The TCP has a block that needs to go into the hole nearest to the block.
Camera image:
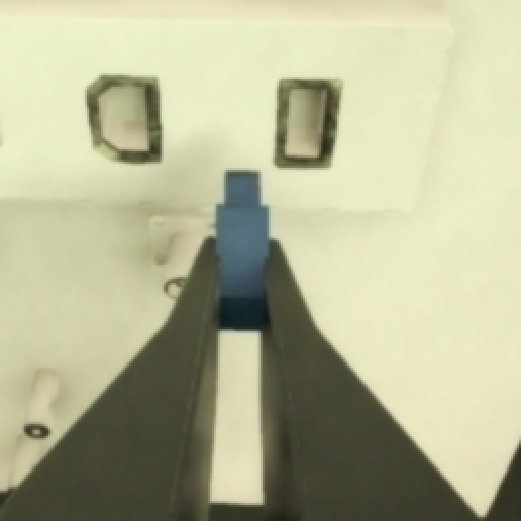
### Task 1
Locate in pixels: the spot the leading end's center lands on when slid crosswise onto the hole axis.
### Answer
(308, 198)

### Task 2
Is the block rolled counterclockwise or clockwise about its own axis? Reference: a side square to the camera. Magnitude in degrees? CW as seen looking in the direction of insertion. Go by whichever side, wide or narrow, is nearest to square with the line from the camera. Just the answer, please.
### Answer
clockwise, 1°

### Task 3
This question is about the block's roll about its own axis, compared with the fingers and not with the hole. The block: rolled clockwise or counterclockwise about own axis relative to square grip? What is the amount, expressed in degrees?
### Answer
0°

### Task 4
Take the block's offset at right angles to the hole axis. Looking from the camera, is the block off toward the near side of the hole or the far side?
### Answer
Far side

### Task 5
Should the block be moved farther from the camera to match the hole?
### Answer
No

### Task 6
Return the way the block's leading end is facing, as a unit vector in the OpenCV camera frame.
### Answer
[0.05, -0.71, 0.70]

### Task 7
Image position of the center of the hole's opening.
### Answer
(305, 125)

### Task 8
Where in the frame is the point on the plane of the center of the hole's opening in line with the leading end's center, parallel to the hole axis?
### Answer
(243, 132)

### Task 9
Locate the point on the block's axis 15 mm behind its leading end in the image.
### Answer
(241, 265)

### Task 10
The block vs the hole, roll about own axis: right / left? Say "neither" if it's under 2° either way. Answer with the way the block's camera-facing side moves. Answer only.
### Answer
neither

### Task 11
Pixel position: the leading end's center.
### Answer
(241, 204)
